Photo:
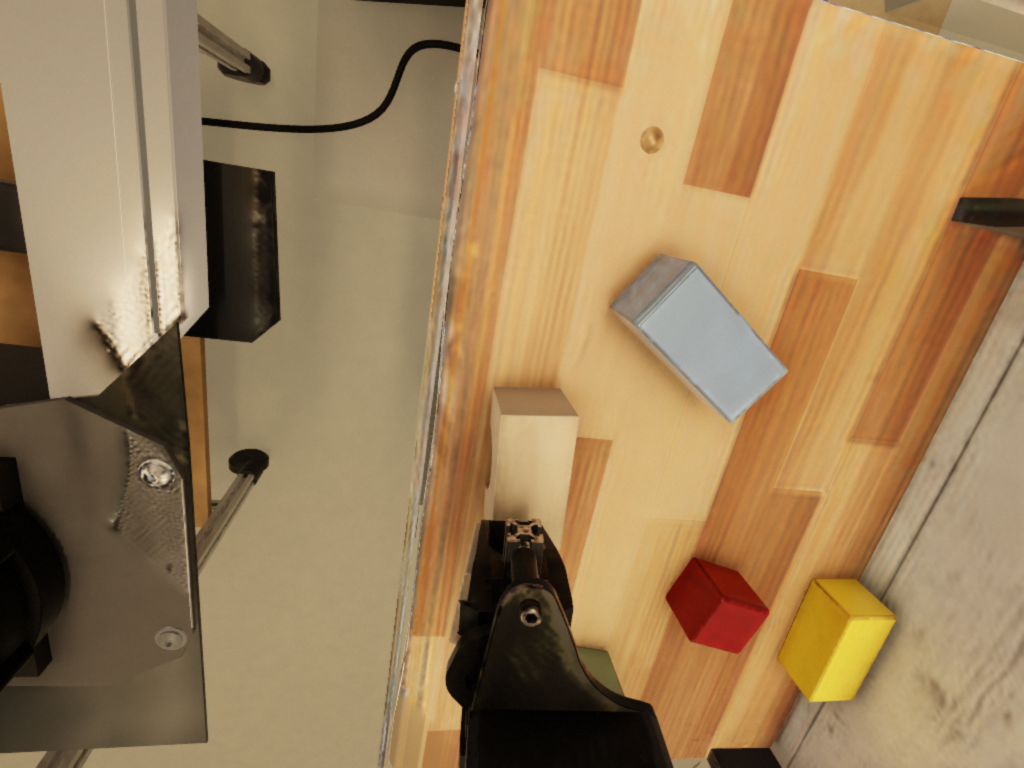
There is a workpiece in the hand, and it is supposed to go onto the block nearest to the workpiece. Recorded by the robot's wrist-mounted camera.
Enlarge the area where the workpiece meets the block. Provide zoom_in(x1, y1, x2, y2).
zoom_in(320, 298, 790, 768)
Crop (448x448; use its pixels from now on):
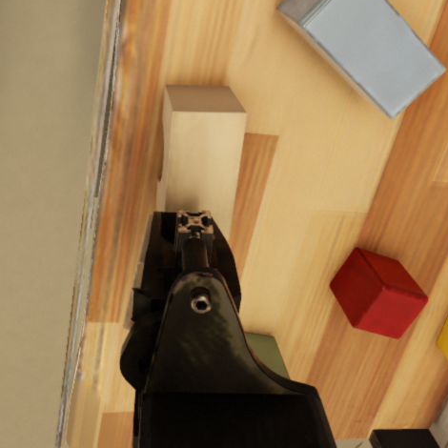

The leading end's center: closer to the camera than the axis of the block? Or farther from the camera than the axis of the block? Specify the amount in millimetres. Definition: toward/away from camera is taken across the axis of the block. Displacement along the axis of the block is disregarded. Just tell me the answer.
25.4 mm farther

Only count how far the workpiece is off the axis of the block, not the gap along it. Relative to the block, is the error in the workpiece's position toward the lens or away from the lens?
Away from the lens

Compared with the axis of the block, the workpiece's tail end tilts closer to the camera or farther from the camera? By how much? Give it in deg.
5° closer

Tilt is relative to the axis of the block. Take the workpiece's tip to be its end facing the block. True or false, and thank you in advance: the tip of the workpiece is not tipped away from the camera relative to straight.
False

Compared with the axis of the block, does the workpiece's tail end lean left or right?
left

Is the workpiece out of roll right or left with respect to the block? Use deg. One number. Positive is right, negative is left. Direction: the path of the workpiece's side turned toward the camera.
8

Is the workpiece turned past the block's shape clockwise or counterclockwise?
clockwise
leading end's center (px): (176,251)
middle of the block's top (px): (202,181)
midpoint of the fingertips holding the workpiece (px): (174,262)
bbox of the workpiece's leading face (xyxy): [134, 212, 219, 287]
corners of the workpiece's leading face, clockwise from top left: (148,212), (219,228), (202,287), (134,273)
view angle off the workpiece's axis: 38°
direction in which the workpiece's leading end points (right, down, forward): [0.04, -0.31, 0.95]
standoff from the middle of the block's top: 6.0 mm
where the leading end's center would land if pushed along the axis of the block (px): (174,241)
